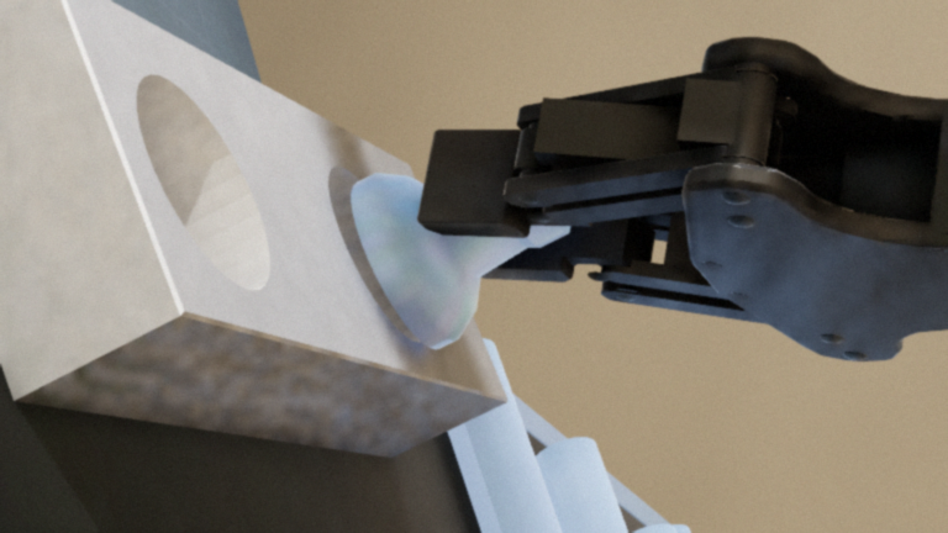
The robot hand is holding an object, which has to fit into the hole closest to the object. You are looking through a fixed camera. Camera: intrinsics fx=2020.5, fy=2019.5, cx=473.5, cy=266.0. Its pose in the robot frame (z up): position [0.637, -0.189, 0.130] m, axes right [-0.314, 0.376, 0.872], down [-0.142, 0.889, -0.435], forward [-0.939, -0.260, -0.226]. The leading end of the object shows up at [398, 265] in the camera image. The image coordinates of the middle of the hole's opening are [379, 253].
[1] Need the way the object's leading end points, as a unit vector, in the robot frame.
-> [0.00, -0.01, -1.00]
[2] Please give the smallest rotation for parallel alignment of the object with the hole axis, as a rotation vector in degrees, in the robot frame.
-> [0, 0, 0]
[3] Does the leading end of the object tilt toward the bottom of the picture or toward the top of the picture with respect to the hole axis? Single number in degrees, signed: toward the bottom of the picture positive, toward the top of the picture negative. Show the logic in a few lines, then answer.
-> Leading end at [398, 265]
10 mm back along its center line: [444, 242]
If it were straight, that would be at [444, 242]
The difference has a component of 0.2 px toward the bottom of the picture
At about 5.31 px/mm, that's 0.2 / 5.31 = 0.0 mm
Its tail end leans asin(0.0 / 10) = 0° that way
Answer: 0
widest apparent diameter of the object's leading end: 185 px
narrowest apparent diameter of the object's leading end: 49 px
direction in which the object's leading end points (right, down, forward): [-0.87, 0.43, 0.23]
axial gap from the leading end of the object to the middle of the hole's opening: 2.7 mm
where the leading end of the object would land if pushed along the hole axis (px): [386, 271]
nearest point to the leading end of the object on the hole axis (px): [391, 247]
